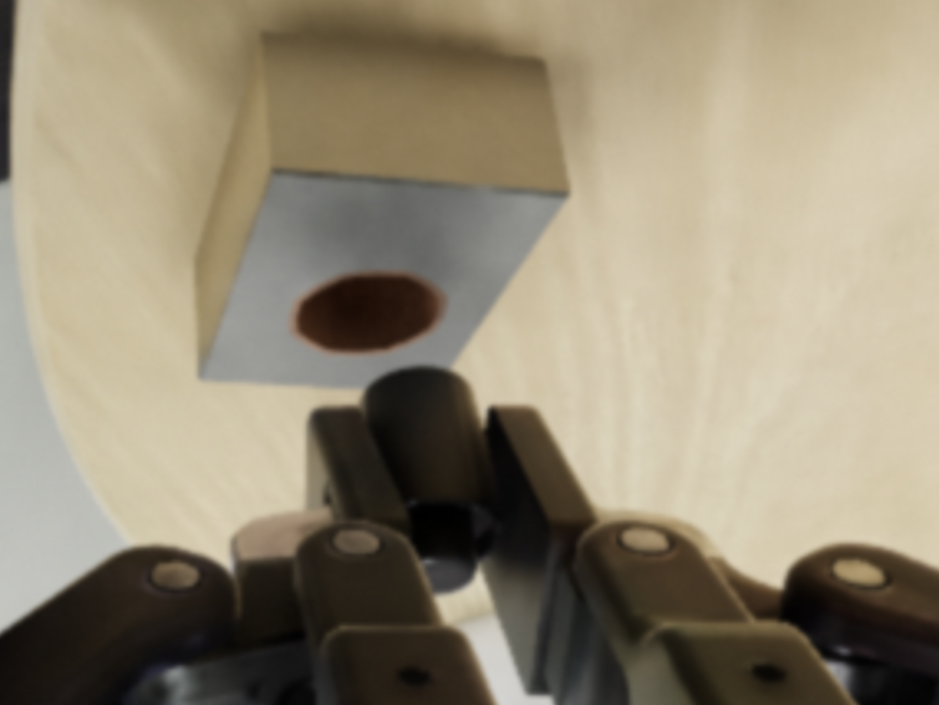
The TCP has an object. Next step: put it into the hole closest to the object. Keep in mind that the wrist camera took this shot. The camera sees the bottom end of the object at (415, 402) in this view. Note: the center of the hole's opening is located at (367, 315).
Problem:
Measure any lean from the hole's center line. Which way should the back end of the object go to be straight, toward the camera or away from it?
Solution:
Away from the camera, by 10.9°.
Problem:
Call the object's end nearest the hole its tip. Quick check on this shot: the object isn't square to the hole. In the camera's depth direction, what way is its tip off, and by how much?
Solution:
Away from the camera, 10.9°
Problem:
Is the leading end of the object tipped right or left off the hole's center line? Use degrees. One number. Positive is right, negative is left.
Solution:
0.0
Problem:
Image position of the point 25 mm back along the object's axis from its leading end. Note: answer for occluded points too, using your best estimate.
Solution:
(435, 556)
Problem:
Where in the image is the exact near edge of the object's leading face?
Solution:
(412, 364)
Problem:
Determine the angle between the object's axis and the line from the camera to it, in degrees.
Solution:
51.0°
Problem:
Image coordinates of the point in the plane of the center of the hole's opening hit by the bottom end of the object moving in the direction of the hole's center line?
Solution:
(404, 308)
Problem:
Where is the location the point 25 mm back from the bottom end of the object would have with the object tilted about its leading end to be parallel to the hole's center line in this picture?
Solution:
(436, 572)
